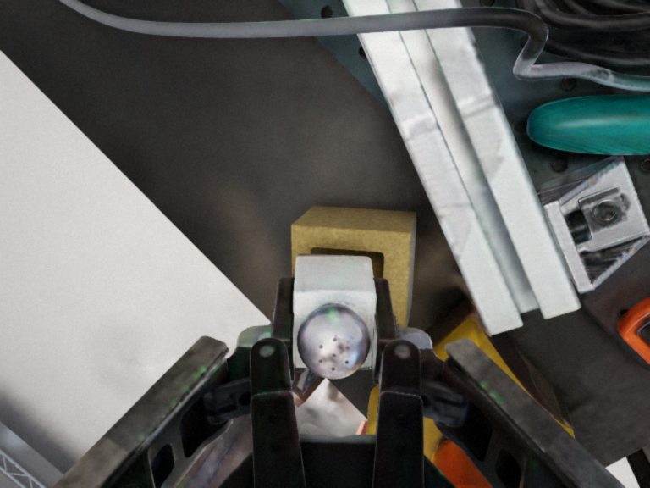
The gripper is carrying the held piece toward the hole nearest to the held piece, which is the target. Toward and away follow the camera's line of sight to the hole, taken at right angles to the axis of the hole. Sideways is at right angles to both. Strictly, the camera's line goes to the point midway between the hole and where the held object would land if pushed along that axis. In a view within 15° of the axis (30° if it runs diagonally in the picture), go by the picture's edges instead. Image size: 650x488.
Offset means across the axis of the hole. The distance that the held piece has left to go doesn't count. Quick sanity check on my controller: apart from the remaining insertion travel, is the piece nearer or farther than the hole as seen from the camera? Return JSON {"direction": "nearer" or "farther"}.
{"direction": "farther"}
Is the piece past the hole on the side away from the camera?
Yes
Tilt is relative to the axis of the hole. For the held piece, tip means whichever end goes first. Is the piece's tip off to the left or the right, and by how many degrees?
The left, 8°
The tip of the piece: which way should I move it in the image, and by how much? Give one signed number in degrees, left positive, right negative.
-8°
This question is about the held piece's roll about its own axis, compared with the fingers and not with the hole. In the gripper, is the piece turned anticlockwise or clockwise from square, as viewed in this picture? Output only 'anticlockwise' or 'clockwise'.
clockwise
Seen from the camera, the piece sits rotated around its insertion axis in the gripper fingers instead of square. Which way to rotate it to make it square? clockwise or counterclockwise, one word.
counterclockwise
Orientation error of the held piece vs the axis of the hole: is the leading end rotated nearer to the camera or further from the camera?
Further
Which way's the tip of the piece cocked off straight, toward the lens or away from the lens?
Away
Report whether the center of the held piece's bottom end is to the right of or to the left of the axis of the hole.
Left
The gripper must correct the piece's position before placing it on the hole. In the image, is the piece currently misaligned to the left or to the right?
To the left
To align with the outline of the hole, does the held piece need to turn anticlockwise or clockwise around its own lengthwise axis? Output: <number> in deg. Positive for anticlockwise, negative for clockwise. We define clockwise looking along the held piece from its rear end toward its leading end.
1
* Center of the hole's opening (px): [346, 284]
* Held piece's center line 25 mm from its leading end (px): [332, 305]
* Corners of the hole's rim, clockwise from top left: [310, 246], [384, 252], [381, 321], [311, 314]
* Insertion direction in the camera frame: [0.24, -0.29, 0.93]
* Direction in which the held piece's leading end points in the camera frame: [0.01, -0.16, 0.99]
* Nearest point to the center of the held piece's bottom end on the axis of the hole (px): [343, 290]
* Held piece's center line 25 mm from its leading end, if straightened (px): [318, 312]
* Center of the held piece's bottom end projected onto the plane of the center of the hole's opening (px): [335, 284]
